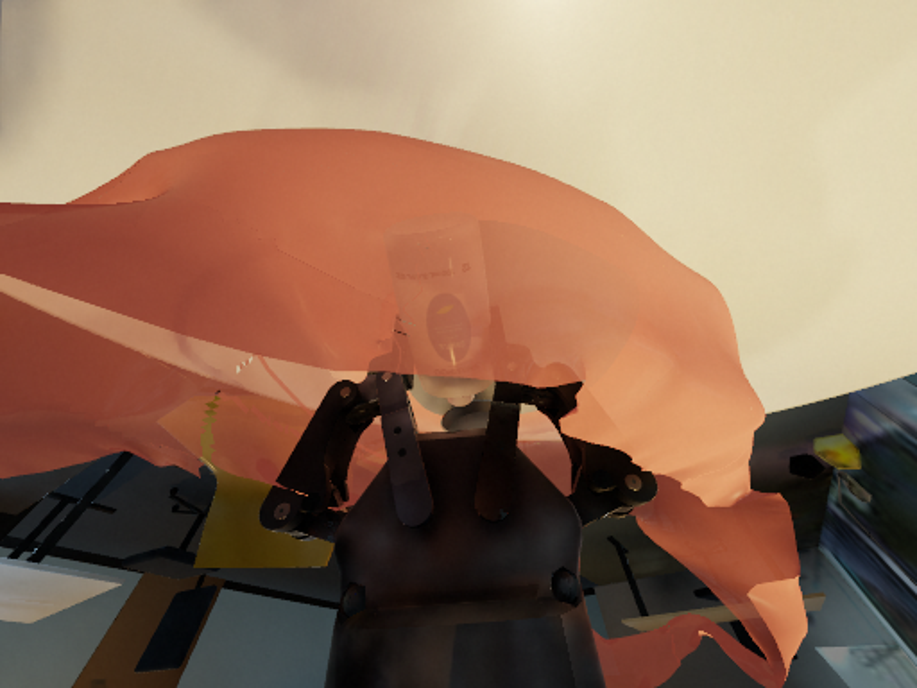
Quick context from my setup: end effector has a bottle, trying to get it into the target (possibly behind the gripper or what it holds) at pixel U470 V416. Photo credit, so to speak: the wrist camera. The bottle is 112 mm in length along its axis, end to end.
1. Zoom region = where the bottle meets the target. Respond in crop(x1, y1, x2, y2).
crop(390, 330, 570, 510)
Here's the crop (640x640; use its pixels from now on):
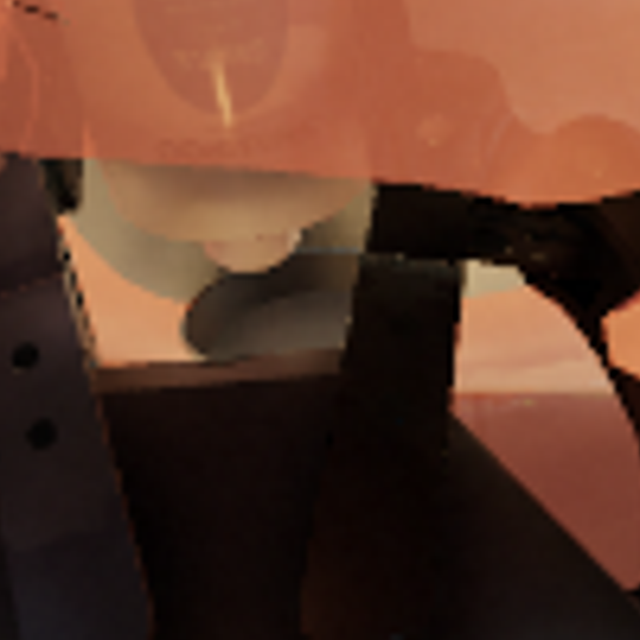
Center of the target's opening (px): [286, 306]
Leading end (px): [250, 232]
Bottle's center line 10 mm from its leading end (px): [243, 195]
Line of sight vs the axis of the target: 38°
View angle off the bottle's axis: 41°
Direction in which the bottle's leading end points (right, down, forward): [0.13, 0.77, 0.63]
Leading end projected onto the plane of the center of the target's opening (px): [286, 314]
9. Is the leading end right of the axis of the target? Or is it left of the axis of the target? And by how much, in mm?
0.8 mm left
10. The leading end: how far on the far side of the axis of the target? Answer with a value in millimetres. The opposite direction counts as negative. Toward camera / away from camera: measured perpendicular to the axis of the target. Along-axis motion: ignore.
-1.9
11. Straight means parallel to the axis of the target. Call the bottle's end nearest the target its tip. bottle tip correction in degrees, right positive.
9
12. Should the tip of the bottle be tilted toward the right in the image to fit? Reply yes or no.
yes
